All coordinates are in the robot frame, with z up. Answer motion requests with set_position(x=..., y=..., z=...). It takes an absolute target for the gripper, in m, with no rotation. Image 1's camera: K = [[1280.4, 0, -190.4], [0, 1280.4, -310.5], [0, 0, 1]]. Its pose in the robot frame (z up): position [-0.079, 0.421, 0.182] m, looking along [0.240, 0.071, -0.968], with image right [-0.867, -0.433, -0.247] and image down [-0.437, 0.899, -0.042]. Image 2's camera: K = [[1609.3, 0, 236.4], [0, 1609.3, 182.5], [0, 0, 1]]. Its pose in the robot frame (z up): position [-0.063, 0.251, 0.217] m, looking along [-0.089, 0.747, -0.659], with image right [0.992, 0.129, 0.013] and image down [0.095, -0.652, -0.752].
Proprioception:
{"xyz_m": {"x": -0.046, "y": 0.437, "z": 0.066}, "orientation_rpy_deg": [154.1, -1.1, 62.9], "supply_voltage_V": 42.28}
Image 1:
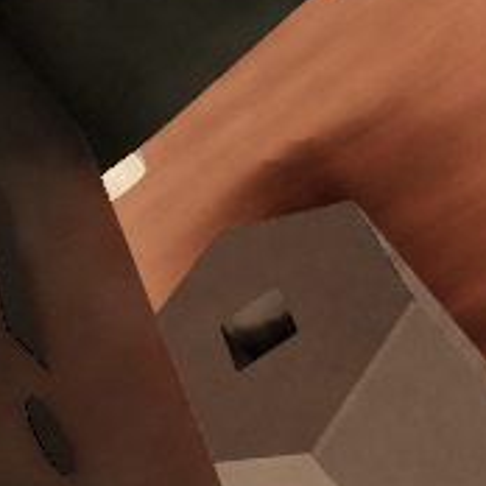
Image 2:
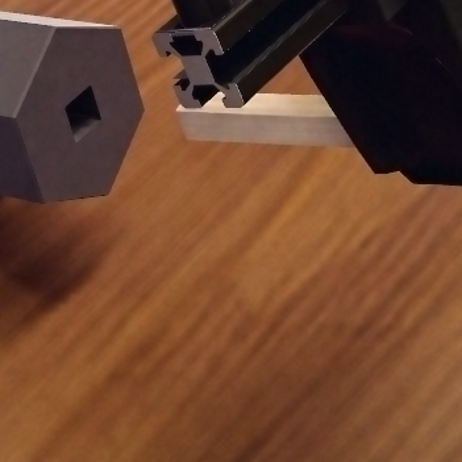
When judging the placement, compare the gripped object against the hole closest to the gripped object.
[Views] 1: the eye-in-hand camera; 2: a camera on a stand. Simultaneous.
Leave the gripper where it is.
set_position(x=-0.046, y=0.437, z=0.066)
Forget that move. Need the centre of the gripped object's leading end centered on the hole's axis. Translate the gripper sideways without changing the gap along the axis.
set_position(x=-0.045, y=0.437, z=0.063)
